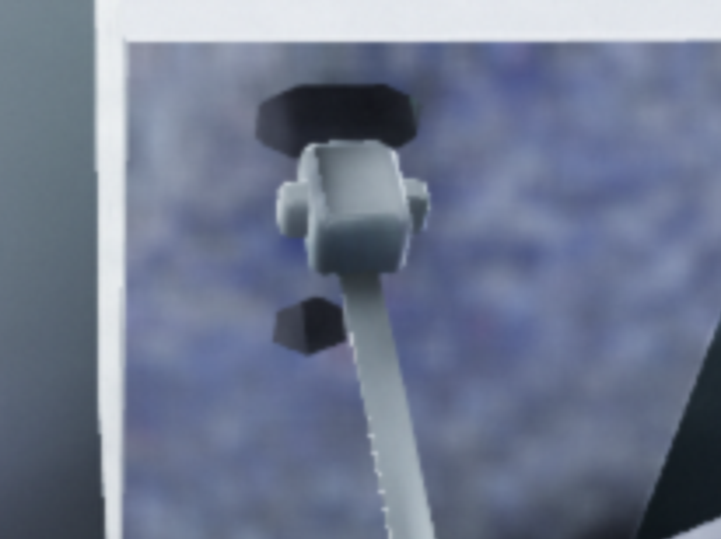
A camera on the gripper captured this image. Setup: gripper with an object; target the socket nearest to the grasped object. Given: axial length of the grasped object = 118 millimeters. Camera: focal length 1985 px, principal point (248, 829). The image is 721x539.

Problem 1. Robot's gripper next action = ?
Swing the object's tail end 4° away from the viewer, pivoting on its leading end. Shift the object 1.5 mm away from the viewer. Then guide it straight in.
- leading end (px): (344, 164)
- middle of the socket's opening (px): (338, 123)
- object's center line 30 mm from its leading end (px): (386, 465)
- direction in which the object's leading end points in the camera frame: [-0.07, -0.85, 0.53]
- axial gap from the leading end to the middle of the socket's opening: 5.9 mm
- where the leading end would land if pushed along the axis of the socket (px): (336, 108)
